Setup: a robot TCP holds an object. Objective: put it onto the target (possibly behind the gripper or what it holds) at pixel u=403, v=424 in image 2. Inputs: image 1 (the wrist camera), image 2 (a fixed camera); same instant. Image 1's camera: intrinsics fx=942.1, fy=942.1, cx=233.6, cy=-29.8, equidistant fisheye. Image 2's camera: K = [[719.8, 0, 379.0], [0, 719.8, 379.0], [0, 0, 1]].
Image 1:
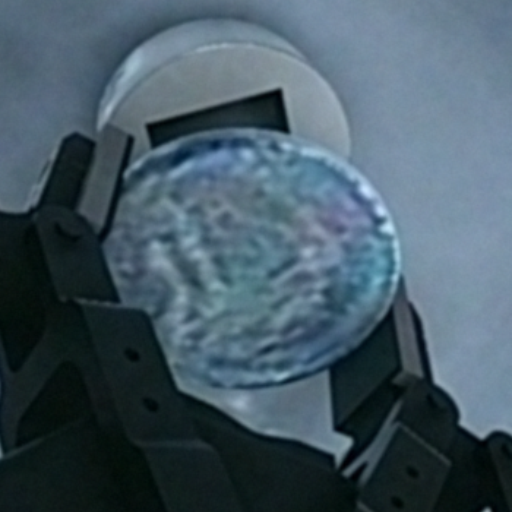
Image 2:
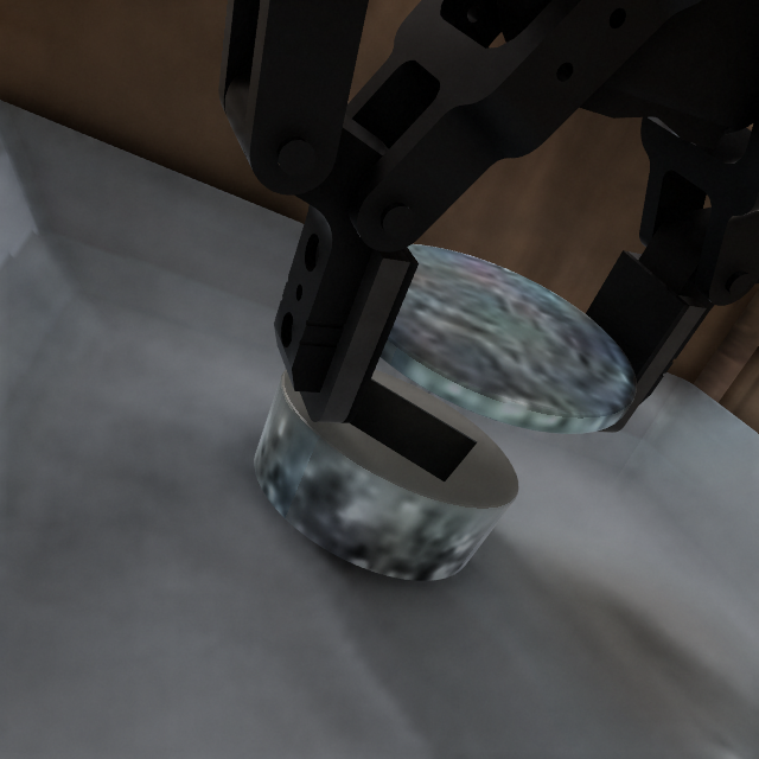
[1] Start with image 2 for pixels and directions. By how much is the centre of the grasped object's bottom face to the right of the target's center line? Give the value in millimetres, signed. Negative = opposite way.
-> 6.6
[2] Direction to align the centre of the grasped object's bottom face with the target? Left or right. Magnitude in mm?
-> left, 6.6 mm
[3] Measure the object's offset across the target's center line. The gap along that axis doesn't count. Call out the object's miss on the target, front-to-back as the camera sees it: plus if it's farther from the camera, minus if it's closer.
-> -5.3 mm
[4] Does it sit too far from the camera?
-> No.
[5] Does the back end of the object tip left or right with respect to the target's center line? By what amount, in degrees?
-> left, 3°
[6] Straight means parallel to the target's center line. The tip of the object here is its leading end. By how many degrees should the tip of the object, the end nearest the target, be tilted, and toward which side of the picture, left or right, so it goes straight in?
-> 3° to the left
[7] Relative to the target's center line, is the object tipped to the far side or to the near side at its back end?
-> near side
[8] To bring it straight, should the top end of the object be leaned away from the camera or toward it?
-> Lean it 12 degrees away from the camera.
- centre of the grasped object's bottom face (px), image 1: (241, 263)
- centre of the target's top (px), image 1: (227, 165)
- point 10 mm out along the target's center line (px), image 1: (236, 186)
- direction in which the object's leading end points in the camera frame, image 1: [0.01, -0.31, 0.95]
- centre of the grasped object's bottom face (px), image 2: (484, 336)
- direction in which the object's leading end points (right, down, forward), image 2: [-0.32, 0.80, 0.51]
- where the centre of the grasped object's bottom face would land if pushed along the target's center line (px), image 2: (425, 445)
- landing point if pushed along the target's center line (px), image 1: (216, 196)
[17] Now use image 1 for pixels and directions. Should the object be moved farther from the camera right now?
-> No
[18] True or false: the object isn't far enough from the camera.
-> False
